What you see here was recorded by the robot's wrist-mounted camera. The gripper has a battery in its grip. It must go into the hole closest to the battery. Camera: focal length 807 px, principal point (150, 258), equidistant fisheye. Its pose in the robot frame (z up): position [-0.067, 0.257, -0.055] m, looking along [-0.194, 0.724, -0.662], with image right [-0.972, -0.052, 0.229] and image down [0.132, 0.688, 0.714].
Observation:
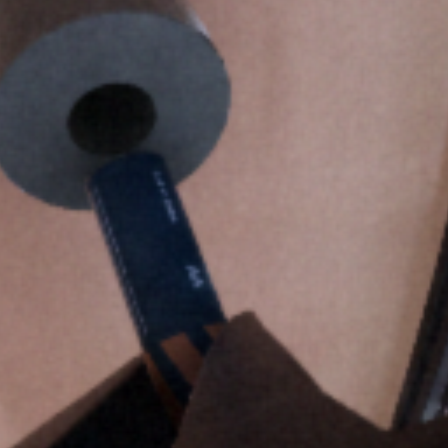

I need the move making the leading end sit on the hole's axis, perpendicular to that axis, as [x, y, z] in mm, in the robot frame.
[1.5, -7.8, 0.0]
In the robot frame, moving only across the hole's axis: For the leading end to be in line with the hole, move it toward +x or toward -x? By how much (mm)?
+x, 1.5 mm
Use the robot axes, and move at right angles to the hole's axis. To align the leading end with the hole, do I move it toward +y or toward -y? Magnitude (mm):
-y, 7.8 mm
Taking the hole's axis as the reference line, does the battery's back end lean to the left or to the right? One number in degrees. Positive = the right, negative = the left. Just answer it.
2
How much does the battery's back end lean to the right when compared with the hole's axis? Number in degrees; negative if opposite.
2
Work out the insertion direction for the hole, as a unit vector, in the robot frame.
[0.00, 0.00, -1.00]
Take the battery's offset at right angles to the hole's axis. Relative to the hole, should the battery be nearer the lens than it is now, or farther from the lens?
Nearer
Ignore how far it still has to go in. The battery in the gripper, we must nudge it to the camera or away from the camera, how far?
To the camera, 8.0 mm.
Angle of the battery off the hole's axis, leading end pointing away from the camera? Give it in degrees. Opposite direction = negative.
-25
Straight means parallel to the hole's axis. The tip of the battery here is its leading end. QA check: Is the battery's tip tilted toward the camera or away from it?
The tip is tilted 25° toward the camera.
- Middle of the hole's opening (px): (112, 120)
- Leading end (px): (125, 171)
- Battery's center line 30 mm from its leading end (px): (185, 338)
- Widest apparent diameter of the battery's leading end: 85 px
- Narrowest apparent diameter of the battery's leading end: 33 px
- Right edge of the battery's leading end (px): (164, 157)
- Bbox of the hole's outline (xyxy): [67, 82, 156, 155]
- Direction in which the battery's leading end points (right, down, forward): [-0.33, -0.90, 0.28]
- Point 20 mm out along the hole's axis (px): (138, 200)
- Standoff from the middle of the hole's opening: 4.2 mm
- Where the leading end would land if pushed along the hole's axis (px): (120, 156)
